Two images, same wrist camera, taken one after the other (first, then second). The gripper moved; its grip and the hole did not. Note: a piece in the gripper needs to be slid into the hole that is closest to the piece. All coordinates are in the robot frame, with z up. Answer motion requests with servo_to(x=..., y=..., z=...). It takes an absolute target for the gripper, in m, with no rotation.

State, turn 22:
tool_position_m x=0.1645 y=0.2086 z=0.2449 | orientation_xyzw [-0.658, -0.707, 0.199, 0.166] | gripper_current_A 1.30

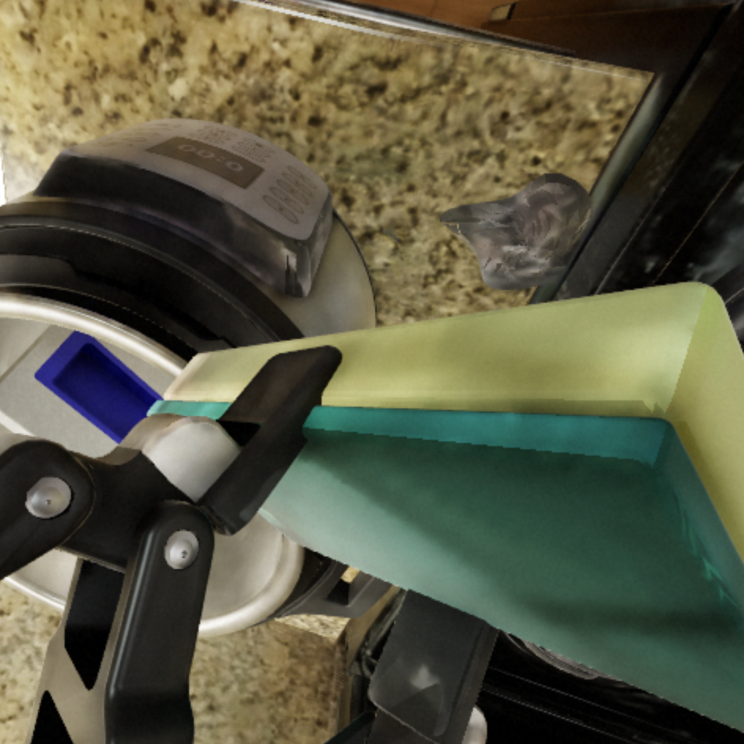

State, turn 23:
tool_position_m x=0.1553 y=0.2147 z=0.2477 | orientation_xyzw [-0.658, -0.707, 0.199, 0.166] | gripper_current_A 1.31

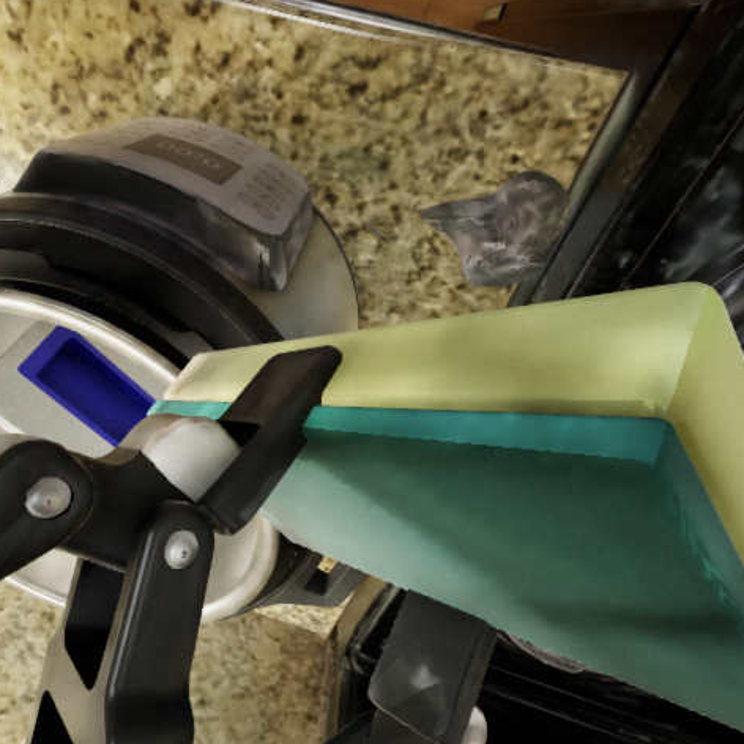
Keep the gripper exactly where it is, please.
servo_to(x=0.1553, y=0.2147, z=0.2477)
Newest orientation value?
[-0.658, -0.707, 0.199, 0.166]
